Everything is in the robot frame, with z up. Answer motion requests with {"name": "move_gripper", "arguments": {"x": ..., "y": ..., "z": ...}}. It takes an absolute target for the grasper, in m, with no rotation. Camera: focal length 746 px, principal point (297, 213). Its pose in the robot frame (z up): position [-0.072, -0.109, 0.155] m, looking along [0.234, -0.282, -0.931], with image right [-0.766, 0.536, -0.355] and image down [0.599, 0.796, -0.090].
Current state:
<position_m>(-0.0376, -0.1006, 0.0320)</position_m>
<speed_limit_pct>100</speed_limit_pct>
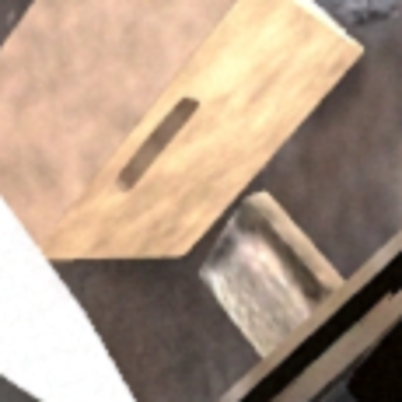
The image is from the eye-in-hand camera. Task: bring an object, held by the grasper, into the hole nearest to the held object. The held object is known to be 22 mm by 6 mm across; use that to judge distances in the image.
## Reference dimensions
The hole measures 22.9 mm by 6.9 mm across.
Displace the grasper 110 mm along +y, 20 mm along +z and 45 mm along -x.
{"name": "move_gripper", "arguments": {"x": -0.0826, "y": 0.0094, "z": 0.0520}}
